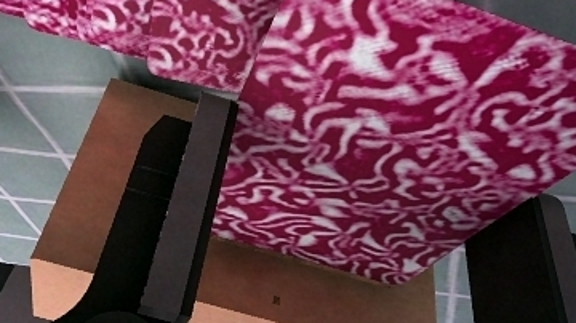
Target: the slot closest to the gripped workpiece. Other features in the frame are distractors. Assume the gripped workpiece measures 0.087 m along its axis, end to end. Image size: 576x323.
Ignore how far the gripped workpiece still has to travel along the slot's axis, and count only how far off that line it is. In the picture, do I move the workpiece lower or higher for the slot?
Move it higher in the picture.
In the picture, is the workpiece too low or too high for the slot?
It's too low in the picture.
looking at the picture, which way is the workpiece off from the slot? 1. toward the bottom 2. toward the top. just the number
1
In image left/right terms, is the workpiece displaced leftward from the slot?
No
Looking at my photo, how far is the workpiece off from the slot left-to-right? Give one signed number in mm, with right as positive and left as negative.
+1.4 mm
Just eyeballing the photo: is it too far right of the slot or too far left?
It's too far right.
